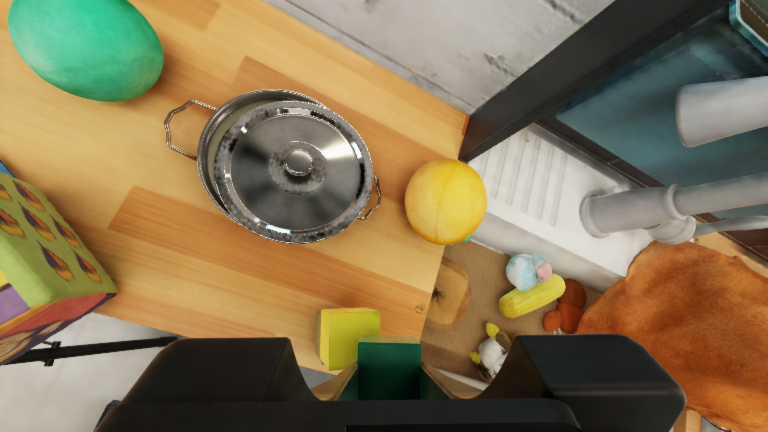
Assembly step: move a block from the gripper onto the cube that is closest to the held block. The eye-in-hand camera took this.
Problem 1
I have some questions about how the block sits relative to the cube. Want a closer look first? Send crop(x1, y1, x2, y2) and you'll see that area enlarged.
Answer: crop(310, 220, 510, 420)
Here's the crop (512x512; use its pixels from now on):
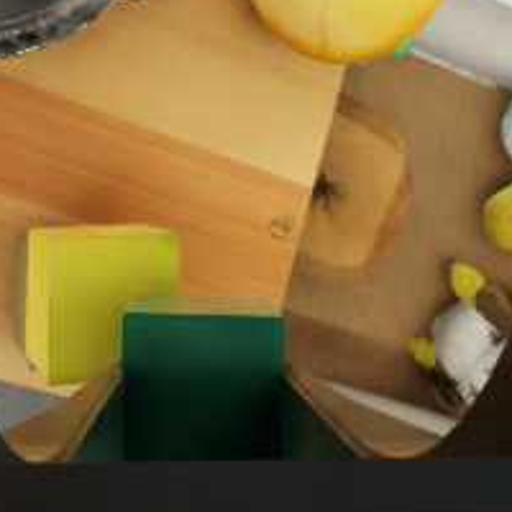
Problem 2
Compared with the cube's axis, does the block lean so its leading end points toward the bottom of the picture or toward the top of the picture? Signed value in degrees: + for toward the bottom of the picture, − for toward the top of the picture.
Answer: 3
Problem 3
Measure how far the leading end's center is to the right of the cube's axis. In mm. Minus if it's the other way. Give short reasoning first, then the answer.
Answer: Leading end at (200, 367), cube at (117, 307)
Gap along the axis ≈ 8.8 mm
Pushed straight on, it lands at (186, 357)
Its miss has a component of 69.8 px to the right
Scale that way ≈ 4.41 px/mm
Offset = 69.8 / 4.41 = 15.8 mm
So: 15.8
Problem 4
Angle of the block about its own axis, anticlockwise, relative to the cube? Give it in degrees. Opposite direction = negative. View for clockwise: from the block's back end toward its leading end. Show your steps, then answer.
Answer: Across its leading end, its midline runs from (131, 365) to (269, 369)
Matched to the cube, that would run from (131, 368) to (269, 366)
So it's rolled about 2° clockwise
So: -2
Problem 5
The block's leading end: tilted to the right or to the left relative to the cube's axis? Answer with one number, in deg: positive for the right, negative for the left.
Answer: 20
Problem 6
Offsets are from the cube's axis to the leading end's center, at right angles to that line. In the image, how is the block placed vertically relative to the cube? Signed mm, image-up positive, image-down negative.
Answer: -11.5 mm
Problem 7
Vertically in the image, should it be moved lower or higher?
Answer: Higher
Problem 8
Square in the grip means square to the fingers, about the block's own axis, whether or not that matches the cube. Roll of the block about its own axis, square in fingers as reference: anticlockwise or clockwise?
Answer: Clockwise
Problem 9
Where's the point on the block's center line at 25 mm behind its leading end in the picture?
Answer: (201, 397)
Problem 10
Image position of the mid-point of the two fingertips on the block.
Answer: (194, 381)
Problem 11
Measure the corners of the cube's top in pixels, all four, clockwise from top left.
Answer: (50, 238), (181, 232), (182, 374), (46, 388)
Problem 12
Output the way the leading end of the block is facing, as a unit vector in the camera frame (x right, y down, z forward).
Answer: [0.00, 0.24, 0.97]
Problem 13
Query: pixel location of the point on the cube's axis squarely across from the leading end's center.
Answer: (128, 315)
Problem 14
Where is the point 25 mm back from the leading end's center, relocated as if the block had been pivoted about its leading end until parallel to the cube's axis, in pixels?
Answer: (249, 402)
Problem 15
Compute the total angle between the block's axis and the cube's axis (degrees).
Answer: 20 degrees
